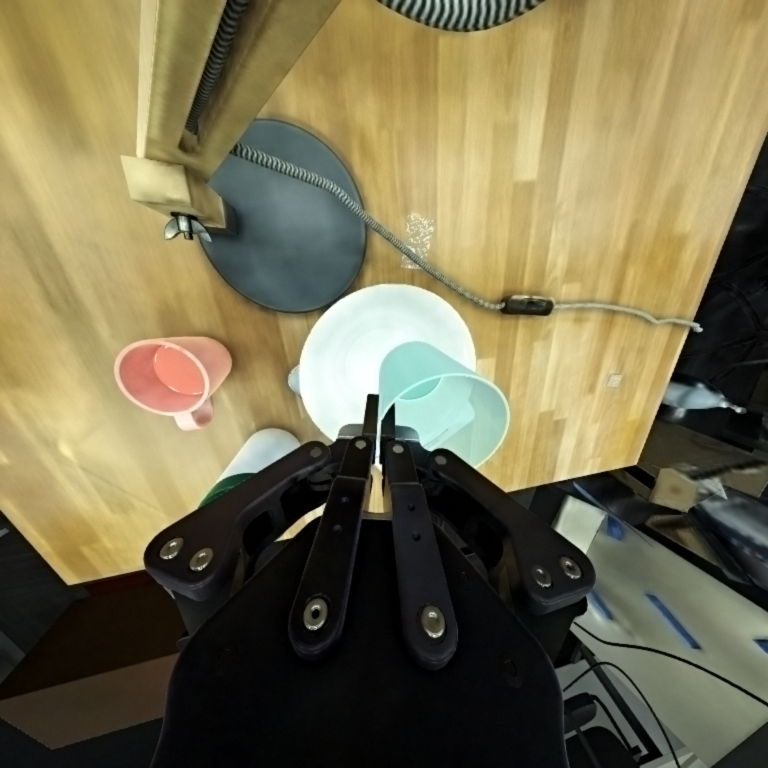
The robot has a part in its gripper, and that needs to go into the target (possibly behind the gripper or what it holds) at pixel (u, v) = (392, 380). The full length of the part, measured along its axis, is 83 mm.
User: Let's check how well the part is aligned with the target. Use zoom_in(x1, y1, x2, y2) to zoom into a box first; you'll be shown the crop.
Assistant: zoom_in(140, 170, 560, 590)
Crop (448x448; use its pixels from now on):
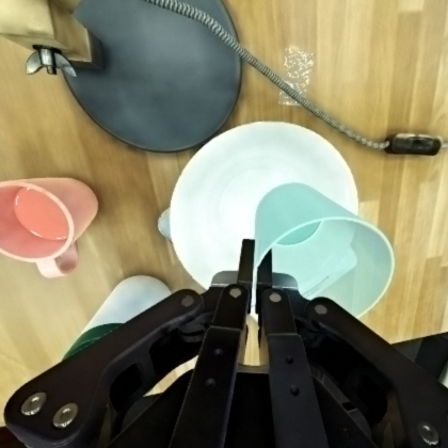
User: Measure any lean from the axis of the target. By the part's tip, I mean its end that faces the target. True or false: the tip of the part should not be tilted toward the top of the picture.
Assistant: True
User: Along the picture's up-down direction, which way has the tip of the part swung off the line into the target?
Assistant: Upward
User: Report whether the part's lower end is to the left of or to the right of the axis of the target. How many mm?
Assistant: right, 15.8 mm
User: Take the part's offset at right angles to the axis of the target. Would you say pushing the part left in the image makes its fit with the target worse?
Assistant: No
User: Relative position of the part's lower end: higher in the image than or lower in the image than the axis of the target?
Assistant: higher
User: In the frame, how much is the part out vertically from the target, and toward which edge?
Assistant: 8.4 mm, toward the top edge
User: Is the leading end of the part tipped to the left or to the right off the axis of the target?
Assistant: right
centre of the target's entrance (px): (269, 224)
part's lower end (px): (289, 215)
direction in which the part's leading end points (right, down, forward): [-0.12, -0.47, 0.88]
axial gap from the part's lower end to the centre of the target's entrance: 4.5 mm
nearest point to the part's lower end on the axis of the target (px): (270, 226)
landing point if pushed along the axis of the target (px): (288, 214)
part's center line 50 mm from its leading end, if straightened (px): (312, 239)
